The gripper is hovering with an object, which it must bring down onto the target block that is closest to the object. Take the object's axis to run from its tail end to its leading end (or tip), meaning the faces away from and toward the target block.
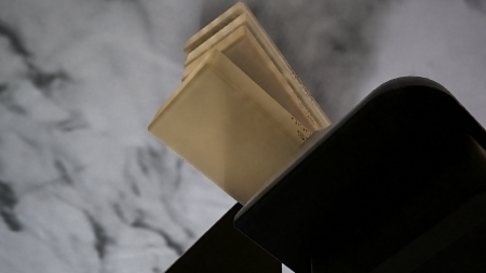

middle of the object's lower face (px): [288, 165]
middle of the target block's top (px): [284, 150]
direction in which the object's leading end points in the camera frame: [0.02, -0.46, 0.89]
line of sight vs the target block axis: 26.6°
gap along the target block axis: 13.0 mm

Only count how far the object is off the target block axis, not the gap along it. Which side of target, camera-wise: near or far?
Near.

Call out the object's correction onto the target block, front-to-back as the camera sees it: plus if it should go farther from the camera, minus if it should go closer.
+1.7 mm

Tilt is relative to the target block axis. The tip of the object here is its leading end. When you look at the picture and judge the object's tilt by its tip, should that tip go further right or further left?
The tip should go further left.

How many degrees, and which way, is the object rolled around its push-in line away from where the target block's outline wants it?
11.6° counterclockwise.
